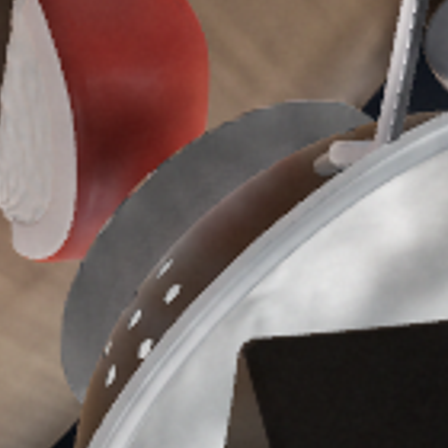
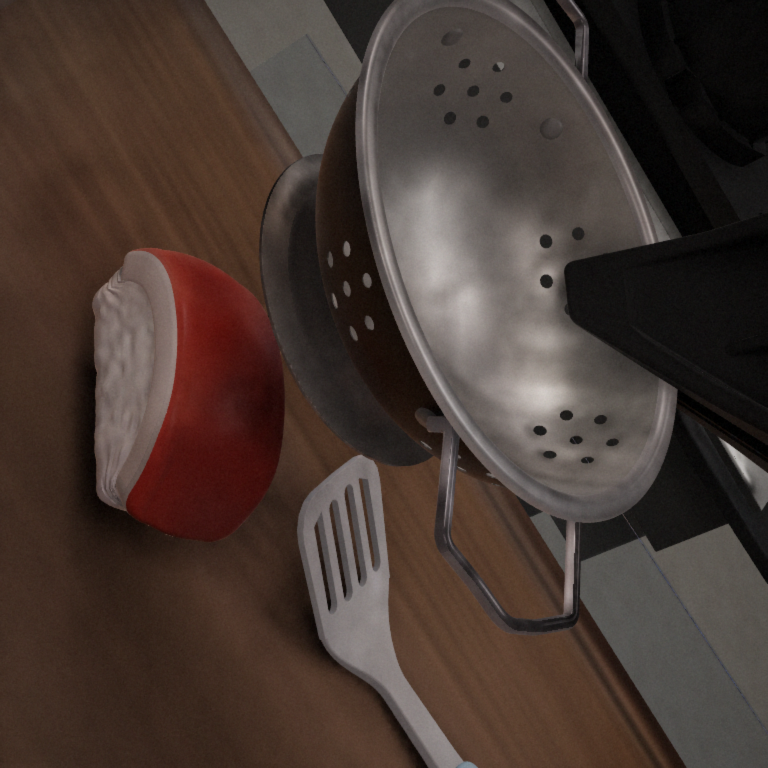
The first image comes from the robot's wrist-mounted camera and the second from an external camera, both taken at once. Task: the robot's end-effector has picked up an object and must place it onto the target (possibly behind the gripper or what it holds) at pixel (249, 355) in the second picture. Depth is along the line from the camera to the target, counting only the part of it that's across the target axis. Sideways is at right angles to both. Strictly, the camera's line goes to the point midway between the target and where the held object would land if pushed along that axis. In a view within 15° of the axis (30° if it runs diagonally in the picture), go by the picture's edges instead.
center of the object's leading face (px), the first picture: (241, 275)
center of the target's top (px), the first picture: (139, 178)
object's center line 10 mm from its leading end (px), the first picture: (279, 312)
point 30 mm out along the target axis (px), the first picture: (251, 285)
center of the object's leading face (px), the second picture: (365, 309)
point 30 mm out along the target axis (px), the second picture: (361, 294)
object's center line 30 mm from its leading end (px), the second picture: (498, 261)
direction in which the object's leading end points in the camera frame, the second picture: [-0.79, 0.26, 0.55]
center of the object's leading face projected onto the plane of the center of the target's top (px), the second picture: (256, 367)
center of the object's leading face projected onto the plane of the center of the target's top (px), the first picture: (132, 170)

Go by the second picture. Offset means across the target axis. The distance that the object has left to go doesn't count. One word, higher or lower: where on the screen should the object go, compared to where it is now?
higher

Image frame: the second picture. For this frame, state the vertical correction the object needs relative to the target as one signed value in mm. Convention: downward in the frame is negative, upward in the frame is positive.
+2.8 mm

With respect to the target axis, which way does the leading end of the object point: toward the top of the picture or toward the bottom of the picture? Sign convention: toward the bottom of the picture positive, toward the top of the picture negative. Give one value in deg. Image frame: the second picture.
-7

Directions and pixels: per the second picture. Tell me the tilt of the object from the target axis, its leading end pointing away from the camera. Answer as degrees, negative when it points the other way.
-1

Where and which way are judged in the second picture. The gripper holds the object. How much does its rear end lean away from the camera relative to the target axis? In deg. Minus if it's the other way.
1

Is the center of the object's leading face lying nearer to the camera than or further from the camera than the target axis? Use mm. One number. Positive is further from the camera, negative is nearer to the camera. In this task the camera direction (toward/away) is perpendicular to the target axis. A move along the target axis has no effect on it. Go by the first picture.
-2.8

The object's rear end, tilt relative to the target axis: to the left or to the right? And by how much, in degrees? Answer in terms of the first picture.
left, 1°

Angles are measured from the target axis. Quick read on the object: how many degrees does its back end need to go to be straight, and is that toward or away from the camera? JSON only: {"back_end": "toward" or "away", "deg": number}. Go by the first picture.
{"back_end": "away", "deg": 7}

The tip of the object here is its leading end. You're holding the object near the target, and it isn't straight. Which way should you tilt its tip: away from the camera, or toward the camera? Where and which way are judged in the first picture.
toward
